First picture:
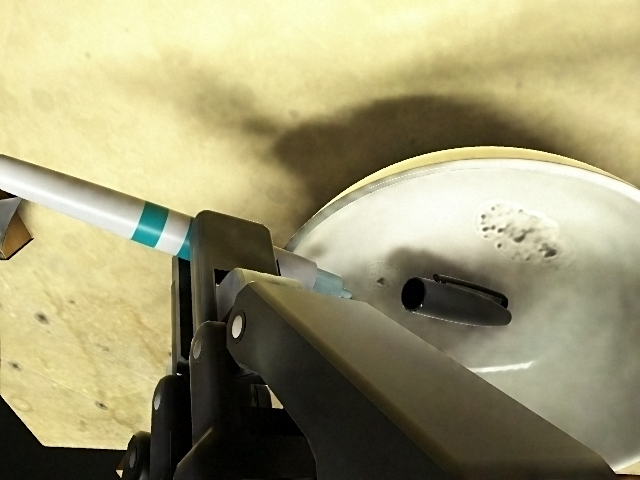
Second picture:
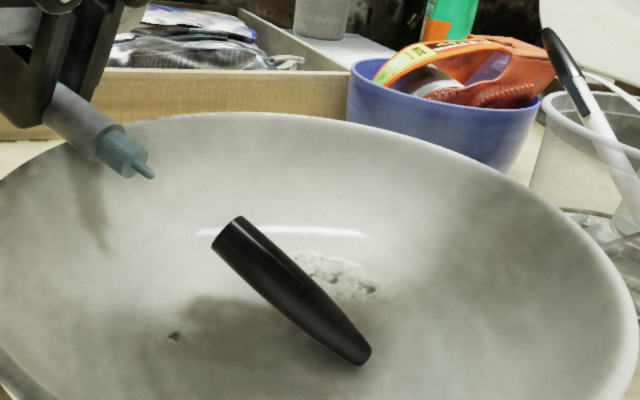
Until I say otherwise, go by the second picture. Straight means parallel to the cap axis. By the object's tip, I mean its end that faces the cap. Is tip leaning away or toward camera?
toward
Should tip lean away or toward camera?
away
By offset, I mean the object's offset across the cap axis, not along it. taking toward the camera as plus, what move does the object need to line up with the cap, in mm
-5.4 mm
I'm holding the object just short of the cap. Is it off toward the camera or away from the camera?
It's off toward the camera.
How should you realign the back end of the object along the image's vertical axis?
Tilt it up
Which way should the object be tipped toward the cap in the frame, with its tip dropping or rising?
dropping
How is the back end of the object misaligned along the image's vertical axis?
Tilted down
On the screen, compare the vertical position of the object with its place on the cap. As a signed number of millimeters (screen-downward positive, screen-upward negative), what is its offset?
+2.3 mm
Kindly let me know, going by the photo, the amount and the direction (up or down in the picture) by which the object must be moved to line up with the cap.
Up, 2.3 mm
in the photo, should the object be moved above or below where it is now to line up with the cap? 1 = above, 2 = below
1
